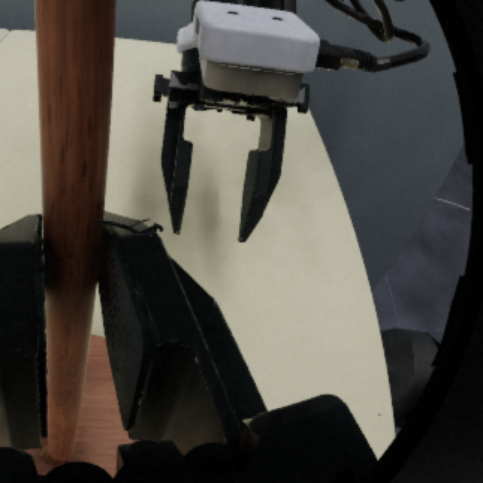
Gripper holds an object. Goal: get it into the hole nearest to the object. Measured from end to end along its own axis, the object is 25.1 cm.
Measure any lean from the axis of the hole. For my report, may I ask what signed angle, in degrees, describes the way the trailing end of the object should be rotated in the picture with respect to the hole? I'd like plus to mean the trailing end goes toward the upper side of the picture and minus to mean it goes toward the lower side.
-3°

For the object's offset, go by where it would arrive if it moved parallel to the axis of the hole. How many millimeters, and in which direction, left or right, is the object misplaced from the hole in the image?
3.5 mm, right

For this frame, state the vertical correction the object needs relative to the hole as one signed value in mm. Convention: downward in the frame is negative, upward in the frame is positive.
-1.2 mm
